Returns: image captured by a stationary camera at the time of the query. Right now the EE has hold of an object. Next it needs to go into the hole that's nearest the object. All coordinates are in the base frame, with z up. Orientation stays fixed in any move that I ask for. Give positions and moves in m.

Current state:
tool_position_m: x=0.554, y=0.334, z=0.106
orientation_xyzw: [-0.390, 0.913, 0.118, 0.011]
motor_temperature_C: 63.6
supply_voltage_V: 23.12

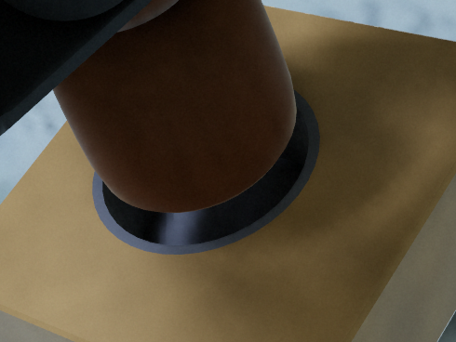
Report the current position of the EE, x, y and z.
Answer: x=0.554, y=0.334, z=0.106
